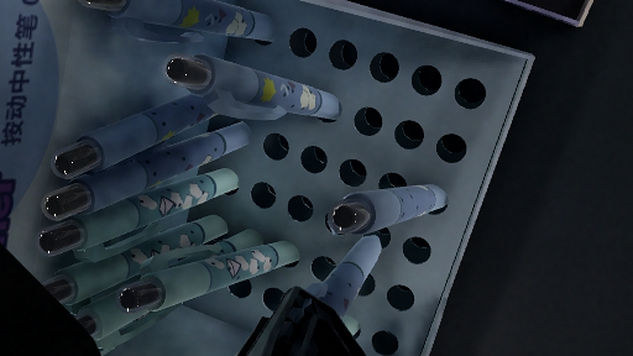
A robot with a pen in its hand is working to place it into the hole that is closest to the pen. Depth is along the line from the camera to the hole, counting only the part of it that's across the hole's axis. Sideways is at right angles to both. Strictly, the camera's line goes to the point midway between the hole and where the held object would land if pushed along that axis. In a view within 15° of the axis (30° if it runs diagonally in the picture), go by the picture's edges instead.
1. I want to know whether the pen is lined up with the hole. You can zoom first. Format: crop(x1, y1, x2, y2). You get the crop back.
crop(310, 180, 440, 310)
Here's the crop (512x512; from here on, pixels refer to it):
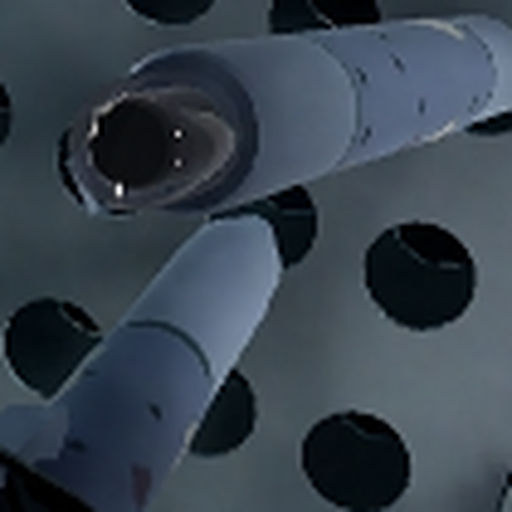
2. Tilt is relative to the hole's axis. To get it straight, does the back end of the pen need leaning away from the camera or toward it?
Away from the camera
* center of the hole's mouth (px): (262, 220)
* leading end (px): (259, 227)
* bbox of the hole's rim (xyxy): [207, 166, 317, 273]
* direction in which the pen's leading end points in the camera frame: [0.27, -0.17, 0.95]
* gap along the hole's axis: 3.1 mm
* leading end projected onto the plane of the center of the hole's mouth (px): (265, 218)
